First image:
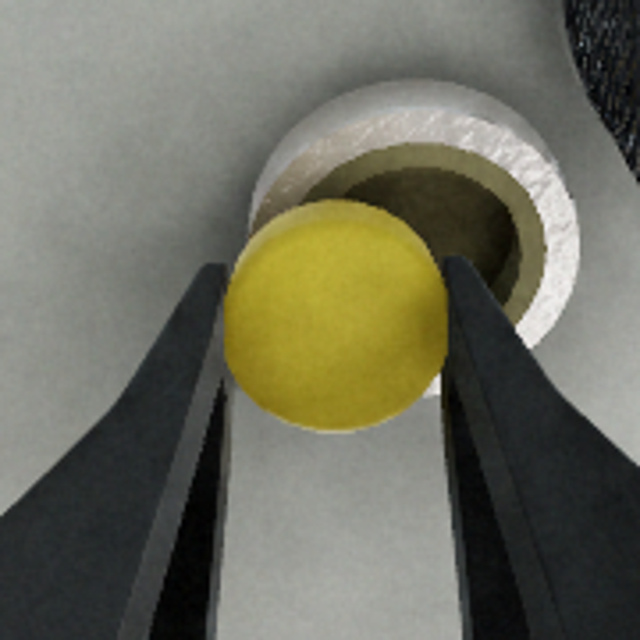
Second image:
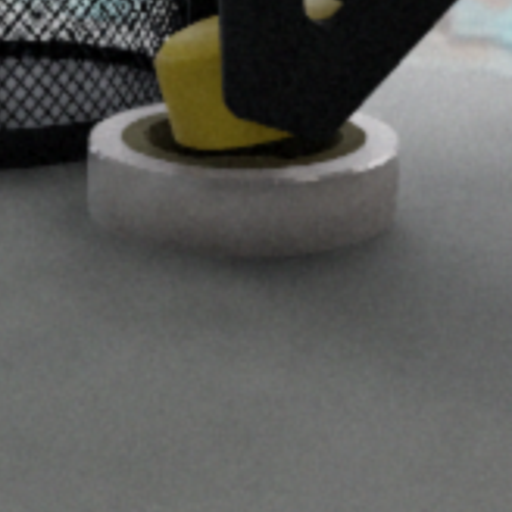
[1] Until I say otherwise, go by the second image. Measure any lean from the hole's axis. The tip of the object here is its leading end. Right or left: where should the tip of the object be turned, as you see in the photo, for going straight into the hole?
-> left
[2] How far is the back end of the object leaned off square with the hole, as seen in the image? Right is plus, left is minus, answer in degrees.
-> -15°
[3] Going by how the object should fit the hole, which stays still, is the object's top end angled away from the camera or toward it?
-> The top end is angled 2 degrees toward the camera.
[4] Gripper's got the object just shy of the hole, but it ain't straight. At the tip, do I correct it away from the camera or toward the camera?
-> Toward
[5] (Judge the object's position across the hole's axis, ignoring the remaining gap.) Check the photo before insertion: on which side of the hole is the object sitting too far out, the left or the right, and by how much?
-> The right, 4.2 mm
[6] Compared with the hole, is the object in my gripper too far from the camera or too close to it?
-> It's too close to the camera.
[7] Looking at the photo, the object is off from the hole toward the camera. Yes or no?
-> Yes
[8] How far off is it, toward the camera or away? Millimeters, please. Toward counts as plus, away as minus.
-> +10.4 mm
